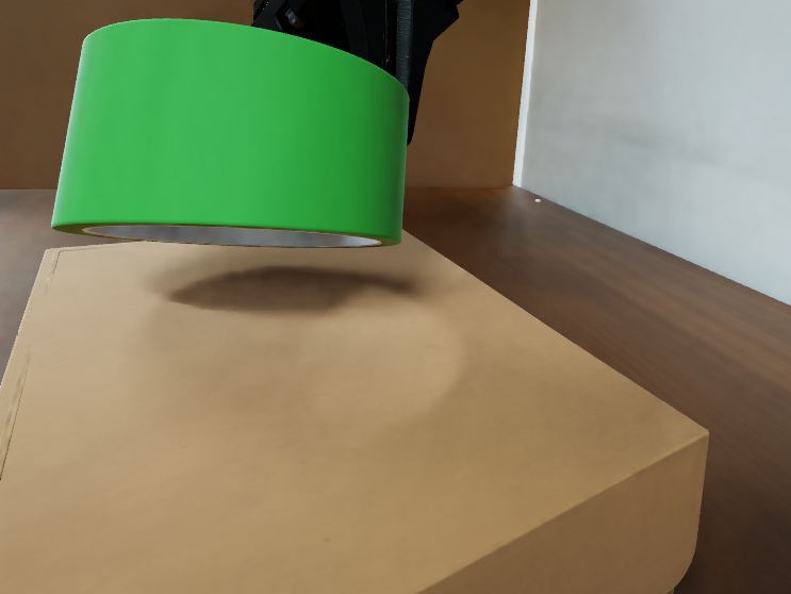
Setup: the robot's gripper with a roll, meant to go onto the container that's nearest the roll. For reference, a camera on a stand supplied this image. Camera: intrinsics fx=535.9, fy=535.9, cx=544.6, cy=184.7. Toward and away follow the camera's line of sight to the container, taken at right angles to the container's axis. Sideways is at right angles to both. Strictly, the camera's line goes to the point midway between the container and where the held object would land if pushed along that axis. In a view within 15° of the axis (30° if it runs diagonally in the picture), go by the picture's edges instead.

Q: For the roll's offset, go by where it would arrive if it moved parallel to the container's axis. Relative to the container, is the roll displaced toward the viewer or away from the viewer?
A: Away from the viewer

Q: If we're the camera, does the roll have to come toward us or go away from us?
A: toward us

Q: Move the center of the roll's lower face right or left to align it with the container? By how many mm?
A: Right, 18 mm

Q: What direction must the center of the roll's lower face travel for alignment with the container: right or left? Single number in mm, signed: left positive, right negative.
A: -18

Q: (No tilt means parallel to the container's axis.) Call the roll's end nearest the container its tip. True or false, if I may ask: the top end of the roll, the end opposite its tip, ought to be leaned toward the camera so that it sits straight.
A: True

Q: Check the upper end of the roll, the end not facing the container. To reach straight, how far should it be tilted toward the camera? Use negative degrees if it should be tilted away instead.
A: 21°

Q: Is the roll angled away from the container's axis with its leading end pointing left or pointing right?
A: Left

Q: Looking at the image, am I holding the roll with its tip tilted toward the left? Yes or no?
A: Yes
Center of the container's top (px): (312, 321)
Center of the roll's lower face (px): (247, 239)
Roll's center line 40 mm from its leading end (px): (261, 112)
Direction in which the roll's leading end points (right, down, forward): [-0.01, 0.98, -0.18]
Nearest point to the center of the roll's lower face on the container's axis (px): (314, 250)
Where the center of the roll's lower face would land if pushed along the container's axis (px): (246, 308)
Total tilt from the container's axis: 22°
